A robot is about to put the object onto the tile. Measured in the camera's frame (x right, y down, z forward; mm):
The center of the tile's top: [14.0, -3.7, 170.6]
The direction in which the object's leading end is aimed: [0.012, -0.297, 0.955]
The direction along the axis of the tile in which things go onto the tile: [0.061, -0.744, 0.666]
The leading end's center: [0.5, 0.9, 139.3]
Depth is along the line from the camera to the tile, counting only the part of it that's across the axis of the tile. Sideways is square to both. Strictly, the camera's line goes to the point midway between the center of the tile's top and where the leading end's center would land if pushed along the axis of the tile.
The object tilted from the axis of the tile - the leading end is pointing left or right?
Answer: left
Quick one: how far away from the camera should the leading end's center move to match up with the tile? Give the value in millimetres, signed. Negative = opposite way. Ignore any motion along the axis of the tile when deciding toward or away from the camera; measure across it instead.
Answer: 20.4
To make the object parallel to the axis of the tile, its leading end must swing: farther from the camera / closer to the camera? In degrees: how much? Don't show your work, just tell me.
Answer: 31° closer
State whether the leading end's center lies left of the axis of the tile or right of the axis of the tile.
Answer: left
